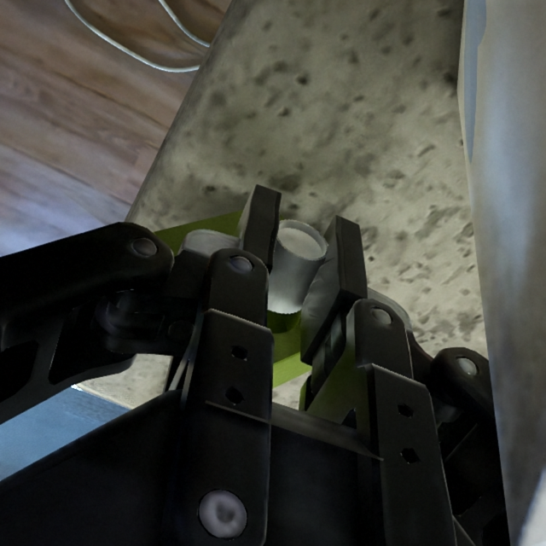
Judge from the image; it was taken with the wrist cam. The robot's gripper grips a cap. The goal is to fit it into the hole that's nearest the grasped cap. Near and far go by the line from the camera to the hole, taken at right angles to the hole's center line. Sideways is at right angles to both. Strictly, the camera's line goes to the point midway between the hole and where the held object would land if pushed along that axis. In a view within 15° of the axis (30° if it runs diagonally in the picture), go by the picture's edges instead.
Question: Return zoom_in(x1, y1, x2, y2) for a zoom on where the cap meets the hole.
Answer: zoom_in(180, 210, 370, 400)
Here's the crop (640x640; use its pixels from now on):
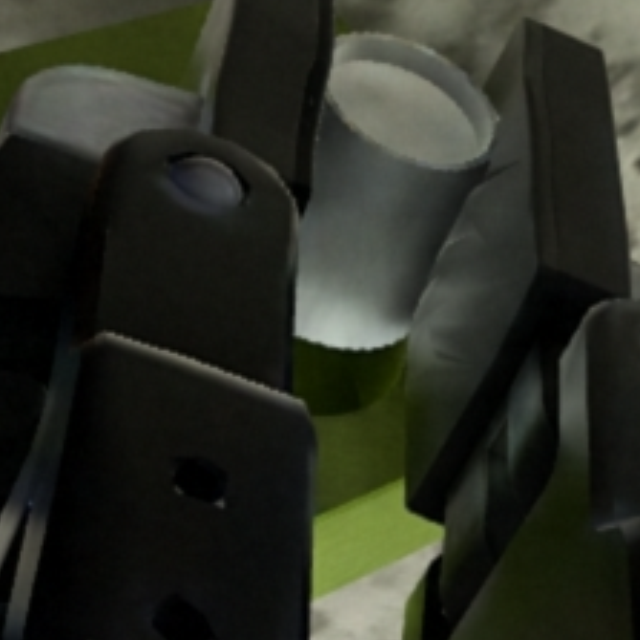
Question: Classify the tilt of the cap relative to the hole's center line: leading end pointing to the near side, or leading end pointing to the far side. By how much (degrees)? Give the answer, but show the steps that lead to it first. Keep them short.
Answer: If it were straight, the cap would be seen about 44° from end-on
It's seen about 51° from end-on
Its tail end leans 51 - 44 = 7° to the far side, so its leading end points to the near side
So: near side, 7°
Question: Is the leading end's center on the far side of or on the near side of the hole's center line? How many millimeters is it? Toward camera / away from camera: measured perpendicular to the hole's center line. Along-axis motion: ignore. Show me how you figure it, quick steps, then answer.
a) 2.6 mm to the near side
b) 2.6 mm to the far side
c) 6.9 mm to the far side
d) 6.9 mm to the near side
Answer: Leading end at (315, 267), hole at (292, 314)
Gap along the axis ≈ 8.9 mm
Pushed straight in, it lands at (277, 333)
Its miss has a component of 23.9 px to the near side
Scale that way ≈ 9.14 px/mm
Offset = 23.9 / 9.14 = 2.6 mm
So: a
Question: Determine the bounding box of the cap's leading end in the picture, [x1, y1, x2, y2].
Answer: [206, 185, 423, 353]
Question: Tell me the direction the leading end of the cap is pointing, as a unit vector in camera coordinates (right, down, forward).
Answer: [-0.37, 0.70, 0.62]
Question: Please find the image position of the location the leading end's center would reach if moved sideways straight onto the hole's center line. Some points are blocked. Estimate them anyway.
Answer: (330, 248)
